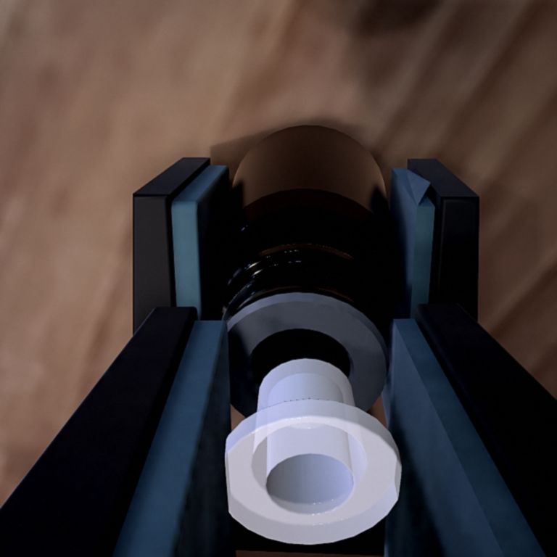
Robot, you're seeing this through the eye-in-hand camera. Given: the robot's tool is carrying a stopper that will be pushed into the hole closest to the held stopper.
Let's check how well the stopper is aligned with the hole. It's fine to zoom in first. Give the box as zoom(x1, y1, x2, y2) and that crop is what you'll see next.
zoom(190, 250, 450, 510)
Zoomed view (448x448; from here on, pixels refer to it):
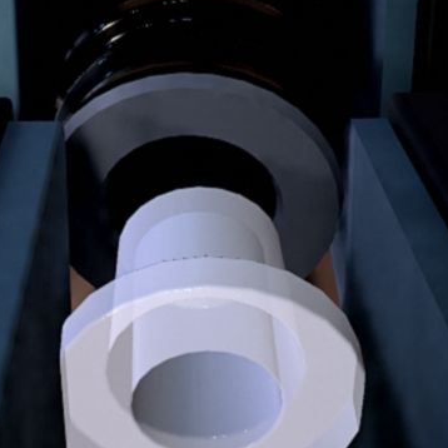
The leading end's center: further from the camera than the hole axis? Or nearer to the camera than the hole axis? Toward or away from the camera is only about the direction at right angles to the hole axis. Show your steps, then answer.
Leading end at (198, 249), hole at (190, 210)
Gap along the axis ≈ 1.7 mm
Pushed straight in, it lands at (199, 231)
Its miss has a component of 20.8 px further from the camera
Scale that way ≈ 12.36 px/mm
Offset = 20.8 / 12.36 = 1.7 mm
=> Further
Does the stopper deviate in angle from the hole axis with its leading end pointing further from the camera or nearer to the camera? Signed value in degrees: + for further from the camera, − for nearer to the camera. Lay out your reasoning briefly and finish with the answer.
Leading end at (198, 249)
10 mm back along its center line: (205, 371)
If it were straight, that would be at (194, 371)
The difference has a component of 0.6 px further from the camera
At about 12.98 px/mm, that's 0.6 / 12.98 = 0.0 mm
Its tail end leans asin(0.0 / 10) = 0° that way
=> 0
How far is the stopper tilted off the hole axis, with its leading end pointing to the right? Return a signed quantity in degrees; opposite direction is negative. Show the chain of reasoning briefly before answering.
Leading end at (198, 249)
10 mm back along its center line: (205, 371)
If it were straight, that would be at (194, 371)
The difference has a component of 11.0 px to the right
At about 18.32 px/mm, that's 11.0 / 18.32 = 0.6 mm
Its tail end leans asin(0.6 / 10) = 3° that way, so its leading end points to the left
=> -3
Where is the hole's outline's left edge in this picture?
(102, 206)
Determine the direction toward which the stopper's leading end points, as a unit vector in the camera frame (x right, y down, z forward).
[0.00, -0.52, 0.85]
